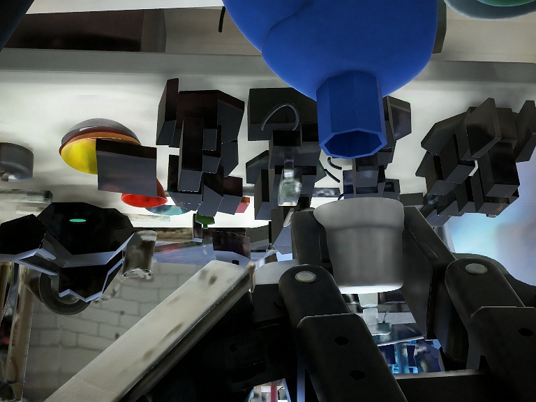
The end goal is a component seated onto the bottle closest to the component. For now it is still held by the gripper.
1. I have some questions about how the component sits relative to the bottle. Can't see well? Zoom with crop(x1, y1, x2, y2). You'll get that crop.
crop(200, 120, 440, 360)
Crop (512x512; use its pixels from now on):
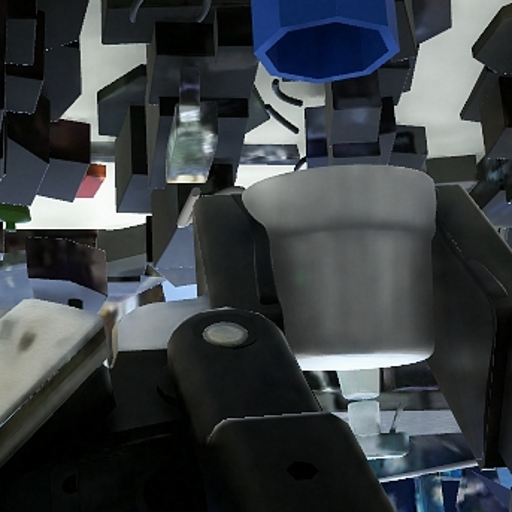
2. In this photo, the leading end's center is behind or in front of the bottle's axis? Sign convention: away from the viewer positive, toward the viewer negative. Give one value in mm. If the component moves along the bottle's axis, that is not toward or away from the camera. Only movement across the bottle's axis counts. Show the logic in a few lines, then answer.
Leading end at (336, 189), bottle at (326, 51)
Gap along the axis ≈ 20.6 mm
Pushed straight on, it lands at (325, 51)
Its miss has a component of 0.2 px toward the viewer
Scale that way ≈ 3.25 px/mm
Offset = 0.2 / 3.25 = 0.1 mm
So: -0.1
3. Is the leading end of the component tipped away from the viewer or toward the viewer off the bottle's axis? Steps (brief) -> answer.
Leading end at (336, 189)
20 mm back along its center line: (348, 338)
If it were straight, that would be at (348, 335)
The difference has a component of 4.4 px away from the viewer
At about 1.89 px/mm, that's 4.4 / 1.89 = 2.3 mm
Its rear end leans asin(2.3 / 20) = 7° that way, so its leading end points toward the viewer
So: toward
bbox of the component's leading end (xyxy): [241, 163, 434, 211]
